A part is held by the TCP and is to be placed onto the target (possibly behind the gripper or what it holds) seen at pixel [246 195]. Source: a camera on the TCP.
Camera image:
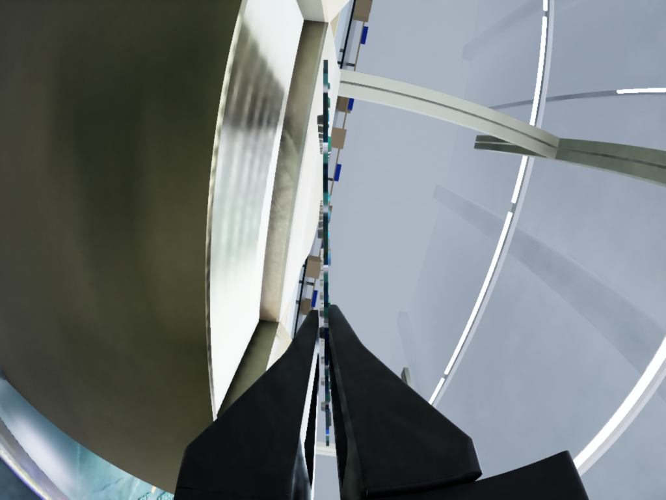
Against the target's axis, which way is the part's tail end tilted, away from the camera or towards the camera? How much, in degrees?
away, 1°
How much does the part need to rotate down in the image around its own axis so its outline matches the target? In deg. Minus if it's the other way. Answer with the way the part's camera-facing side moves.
7
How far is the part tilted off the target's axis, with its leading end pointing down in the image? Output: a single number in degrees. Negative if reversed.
11
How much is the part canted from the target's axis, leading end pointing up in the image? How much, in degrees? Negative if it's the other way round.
-11
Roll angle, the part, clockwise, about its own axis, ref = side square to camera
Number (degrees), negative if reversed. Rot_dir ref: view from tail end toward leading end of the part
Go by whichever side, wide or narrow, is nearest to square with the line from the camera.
-13
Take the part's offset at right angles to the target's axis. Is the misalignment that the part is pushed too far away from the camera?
No
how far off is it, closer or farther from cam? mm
closer, 10.3 mm
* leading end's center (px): [319, 245]
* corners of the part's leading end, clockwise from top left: [317, 114], [320, 150], [321, 297], [321, 411]
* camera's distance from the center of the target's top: 17.2 cm
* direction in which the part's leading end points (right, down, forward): [-1.00, 0.01, -0.03]
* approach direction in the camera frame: [-0.98, -0.18, -0.02]
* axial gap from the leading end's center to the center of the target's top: 45.4 mm
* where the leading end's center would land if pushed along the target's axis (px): [234, 229]
